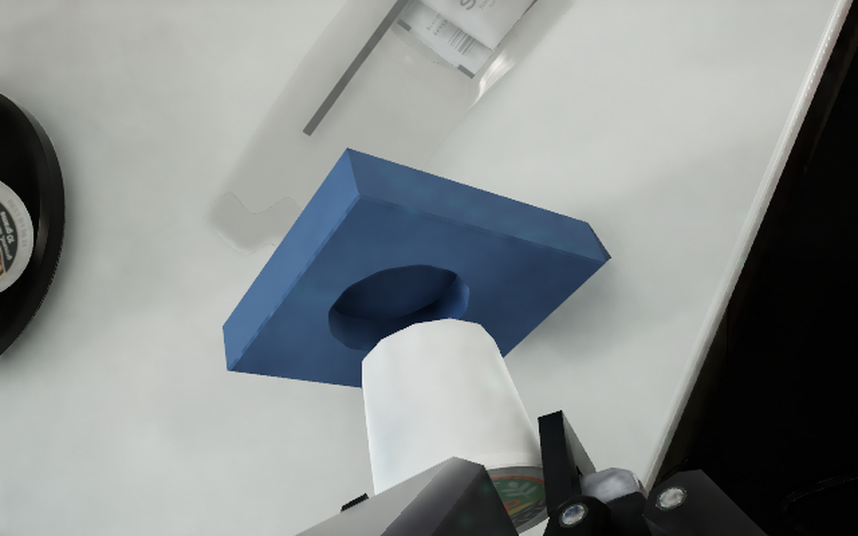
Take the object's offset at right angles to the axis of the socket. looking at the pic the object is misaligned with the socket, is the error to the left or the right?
to the right
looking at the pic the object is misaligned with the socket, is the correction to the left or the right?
to the left
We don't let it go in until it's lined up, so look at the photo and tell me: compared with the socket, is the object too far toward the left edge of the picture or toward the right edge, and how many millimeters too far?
Toward the right edge, 4.1 mm
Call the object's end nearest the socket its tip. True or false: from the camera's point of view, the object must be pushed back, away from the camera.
False
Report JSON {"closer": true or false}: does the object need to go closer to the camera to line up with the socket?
{"closer": true}
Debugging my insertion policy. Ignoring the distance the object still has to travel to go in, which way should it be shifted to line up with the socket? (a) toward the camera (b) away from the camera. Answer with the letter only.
a
